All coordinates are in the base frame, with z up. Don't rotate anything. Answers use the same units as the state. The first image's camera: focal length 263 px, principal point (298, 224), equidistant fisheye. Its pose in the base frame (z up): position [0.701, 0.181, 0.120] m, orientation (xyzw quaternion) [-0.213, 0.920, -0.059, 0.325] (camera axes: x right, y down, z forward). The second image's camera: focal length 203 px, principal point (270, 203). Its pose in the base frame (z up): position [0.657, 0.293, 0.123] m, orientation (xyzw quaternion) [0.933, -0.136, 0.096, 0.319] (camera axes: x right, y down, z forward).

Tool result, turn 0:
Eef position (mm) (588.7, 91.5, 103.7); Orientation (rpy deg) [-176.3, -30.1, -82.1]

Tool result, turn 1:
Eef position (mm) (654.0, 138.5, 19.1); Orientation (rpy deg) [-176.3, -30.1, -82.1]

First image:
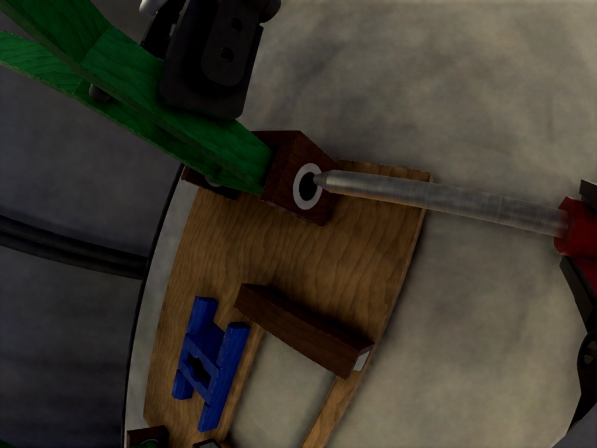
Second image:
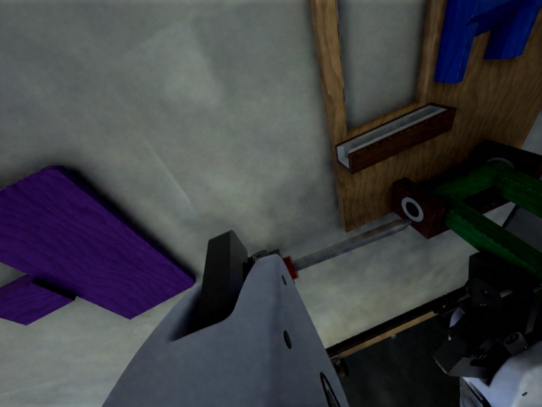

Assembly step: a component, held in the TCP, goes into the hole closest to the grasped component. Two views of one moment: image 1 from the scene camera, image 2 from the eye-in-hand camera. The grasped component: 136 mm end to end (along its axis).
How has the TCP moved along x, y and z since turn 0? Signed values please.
(65.3, 47.0, -84.6)
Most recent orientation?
[-176.3, -30.1, -82.1]
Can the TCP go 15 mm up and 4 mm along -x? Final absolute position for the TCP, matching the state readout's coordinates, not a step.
(650.0, 138.5, 34.1)
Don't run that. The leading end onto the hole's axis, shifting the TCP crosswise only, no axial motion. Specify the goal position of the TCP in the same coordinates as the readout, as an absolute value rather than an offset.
(653.8, 140.2, 11.7)
